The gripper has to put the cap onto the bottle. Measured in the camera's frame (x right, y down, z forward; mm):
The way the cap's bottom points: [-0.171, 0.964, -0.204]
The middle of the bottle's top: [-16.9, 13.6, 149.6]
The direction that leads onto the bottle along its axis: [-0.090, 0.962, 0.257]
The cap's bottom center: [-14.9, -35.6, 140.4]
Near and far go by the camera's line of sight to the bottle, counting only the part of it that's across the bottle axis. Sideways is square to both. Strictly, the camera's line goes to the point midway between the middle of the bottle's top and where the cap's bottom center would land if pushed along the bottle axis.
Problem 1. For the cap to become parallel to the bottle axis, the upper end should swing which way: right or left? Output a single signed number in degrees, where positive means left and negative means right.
8

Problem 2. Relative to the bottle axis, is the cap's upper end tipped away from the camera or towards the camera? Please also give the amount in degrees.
Away, 26°

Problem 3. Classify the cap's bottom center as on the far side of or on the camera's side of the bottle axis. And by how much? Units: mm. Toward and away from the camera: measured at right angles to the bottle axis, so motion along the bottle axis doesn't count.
Far side, 4.0 mm

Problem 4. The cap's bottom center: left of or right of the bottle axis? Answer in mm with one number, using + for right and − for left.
-2.1
